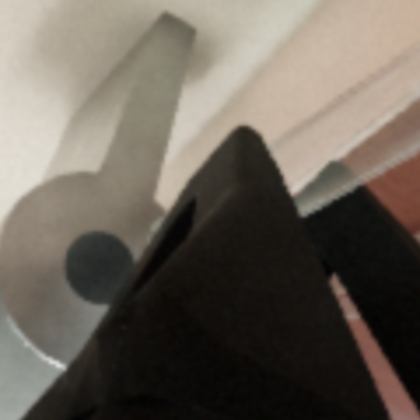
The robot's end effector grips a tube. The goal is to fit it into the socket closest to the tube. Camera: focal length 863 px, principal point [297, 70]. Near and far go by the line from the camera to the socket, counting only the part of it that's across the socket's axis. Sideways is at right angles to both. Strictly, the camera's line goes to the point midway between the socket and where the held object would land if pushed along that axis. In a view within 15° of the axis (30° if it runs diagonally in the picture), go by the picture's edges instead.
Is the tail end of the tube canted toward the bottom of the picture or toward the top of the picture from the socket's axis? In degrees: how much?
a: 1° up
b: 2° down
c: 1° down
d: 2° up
b
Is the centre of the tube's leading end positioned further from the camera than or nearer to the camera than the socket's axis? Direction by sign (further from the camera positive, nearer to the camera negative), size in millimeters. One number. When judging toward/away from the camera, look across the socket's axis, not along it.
9
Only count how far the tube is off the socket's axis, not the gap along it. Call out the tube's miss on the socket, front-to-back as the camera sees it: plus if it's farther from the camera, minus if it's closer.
+9 mm
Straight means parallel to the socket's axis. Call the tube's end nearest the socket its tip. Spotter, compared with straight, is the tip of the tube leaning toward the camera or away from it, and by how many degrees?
Away from the camera, 4°
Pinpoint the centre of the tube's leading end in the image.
[177, 247]
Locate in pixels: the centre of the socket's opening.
[101, 267]
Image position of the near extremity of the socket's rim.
[72, 288]
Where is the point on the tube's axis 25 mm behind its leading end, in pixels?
[251, 202]
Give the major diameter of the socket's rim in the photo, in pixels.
76
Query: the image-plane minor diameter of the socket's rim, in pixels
69
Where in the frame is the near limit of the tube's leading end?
[153, 266]
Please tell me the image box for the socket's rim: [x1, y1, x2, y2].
[64, 231, 135, 305]
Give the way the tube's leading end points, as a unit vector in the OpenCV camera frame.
[-0.55, 0.43, 0.72]
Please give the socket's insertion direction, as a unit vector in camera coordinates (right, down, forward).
[-0.57, 0.48, 0.67]
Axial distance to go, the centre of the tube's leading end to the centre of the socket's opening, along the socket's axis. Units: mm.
8 mm
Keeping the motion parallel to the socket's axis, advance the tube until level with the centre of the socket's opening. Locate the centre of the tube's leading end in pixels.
[156, 263]
